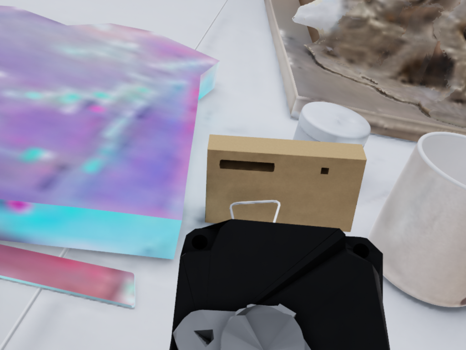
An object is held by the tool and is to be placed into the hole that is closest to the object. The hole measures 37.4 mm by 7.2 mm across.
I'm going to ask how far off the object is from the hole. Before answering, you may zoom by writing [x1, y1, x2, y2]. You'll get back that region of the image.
[210, 110, 340, 240]
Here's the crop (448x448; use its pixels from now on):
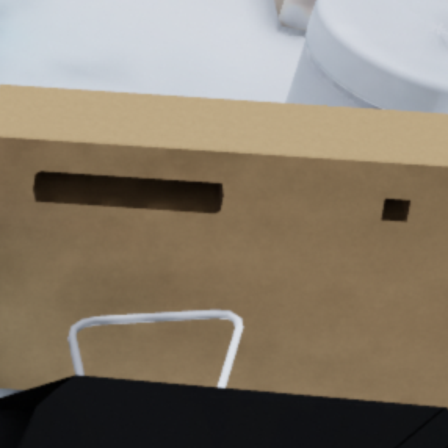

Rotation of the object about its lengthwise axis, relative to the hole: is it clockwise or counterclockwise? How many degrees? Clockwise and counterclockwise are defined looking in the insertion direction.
Counterclockwise, 9.4°

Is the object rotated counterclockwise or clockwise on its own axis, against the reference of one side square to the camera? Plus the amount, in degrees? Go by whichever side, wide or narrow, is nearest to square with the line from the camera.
Counterclockwise, 6.7°

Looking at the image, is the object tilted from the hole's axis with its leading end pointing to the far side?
Yes

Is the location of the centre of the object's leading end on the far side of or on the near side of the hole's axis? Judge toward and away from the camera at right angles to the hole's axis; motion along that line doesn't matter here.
Far side

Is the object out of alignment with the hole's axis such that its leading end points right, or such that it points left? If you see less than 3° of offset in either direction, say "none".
none

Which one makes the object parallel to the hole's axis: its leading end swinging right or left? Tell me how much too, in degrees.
Left, 1.2°

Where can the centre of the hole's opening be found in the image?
(128, 192)

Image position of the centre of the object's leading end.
(156, 314)

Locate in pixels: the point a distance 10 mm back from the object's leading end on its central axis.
(154, 346)

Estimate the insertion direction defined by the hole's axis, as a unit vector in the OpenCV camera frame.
[0.04, -0.55, 0.84]

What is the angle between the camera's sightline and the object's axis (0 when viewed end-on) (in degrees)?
33.7°

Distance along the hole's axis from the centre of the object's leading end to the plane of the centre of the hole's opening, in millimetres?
33 mm

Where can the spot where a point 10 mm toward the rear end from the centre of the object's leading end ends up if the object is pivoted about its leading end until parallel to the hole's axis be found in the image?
(155, 347)

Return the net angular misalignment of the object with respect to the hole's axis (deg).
2.5°
